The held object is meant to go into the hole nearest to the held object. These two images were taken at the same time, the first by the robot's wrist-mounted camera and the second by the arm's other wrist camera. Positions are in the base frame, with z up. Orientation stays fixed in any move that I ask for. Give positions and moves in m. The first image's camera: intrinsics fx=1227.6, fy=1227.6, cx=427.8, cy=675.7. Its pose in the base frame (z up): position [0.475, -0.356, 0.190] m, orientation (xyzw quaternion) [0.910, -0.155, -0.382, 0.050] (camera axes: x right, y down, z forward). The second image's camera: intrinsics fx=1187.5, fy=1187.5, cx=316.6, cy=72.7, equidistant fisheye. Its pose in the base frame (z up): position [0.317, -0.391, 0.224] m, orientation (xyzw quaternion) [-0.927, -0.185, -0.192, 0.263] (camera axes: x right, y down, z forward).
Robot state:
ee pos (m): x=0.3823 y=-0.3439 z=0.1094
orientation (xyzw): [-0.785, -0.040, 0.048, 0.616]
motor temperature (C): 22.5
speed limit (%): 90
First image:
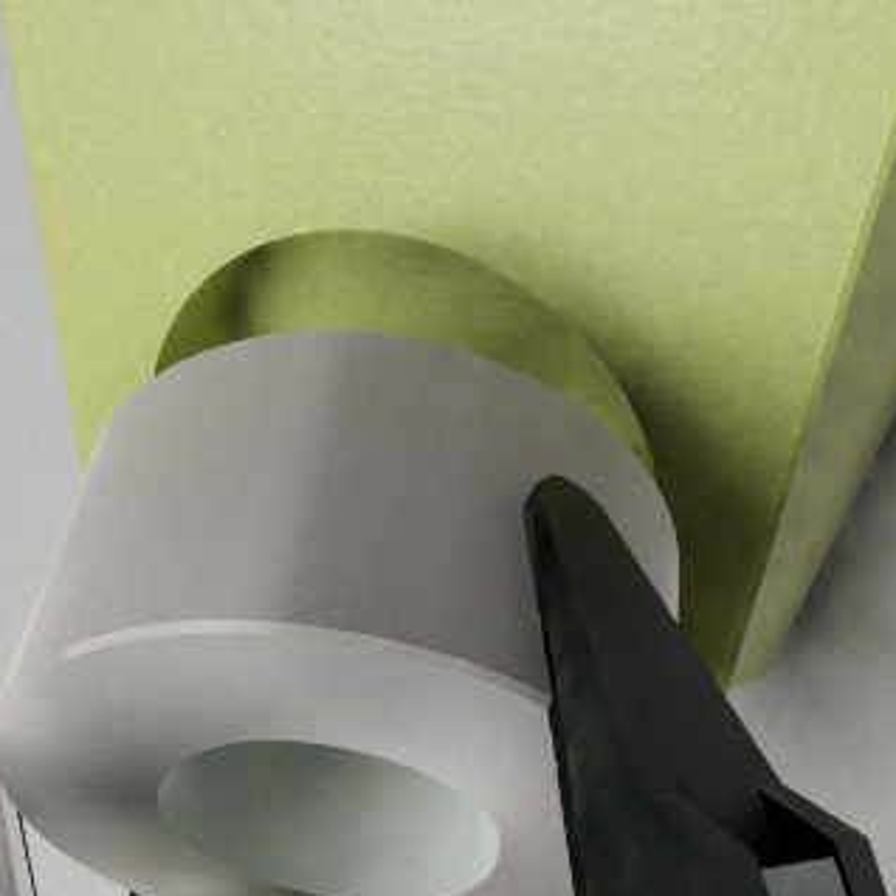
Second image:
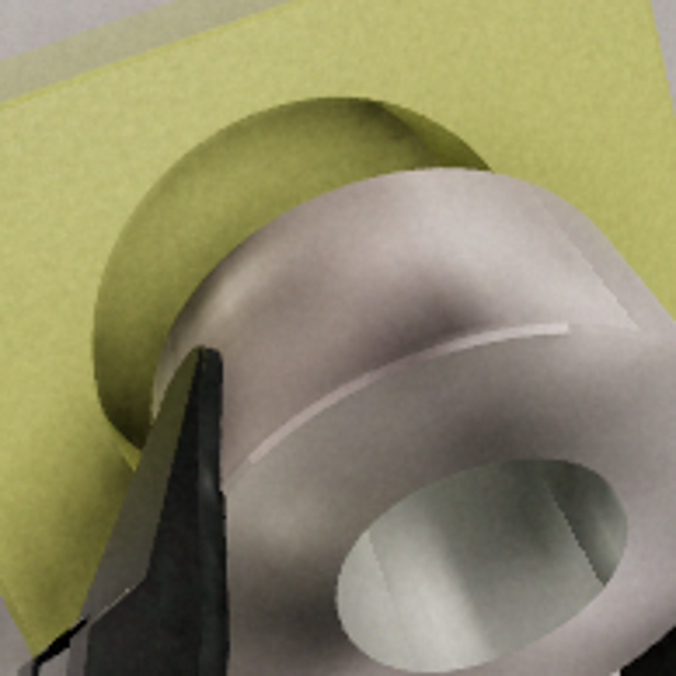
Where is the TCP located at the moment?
x=0.3823 y=-0.3439 z=0.1094
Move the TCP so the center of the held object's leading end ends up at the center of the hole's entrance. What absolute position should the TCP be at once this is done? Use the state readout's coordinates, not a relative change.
x=0.3754 y=-0.3355 z=0.0973
